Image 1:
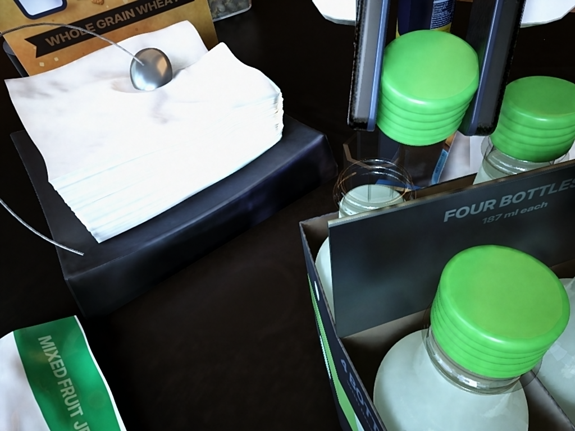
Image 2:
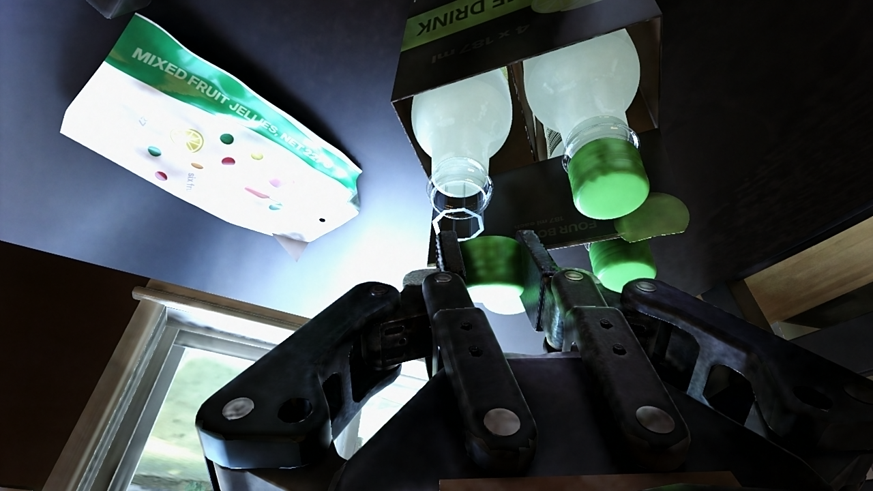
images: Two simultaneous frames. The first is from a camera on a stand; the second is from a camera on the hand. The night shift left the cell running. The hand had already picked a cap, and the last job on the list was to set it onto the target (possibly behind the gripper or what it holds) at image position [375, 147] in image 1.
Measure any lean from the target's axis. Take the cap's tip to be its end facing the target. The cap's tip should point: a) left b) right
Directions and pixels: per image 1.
b

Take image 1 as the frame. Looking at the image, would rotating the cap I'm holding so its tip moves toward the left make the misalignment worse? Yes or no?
Yes

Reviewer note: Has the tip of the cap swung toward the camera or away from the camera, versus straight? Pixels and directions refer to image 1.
The tip has swung 16° away from the camera.

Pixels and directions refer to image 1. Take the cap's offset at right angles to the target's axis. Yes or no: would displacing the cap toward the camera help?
Yes

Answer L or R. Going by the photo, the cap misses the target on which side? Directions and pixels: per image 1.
R
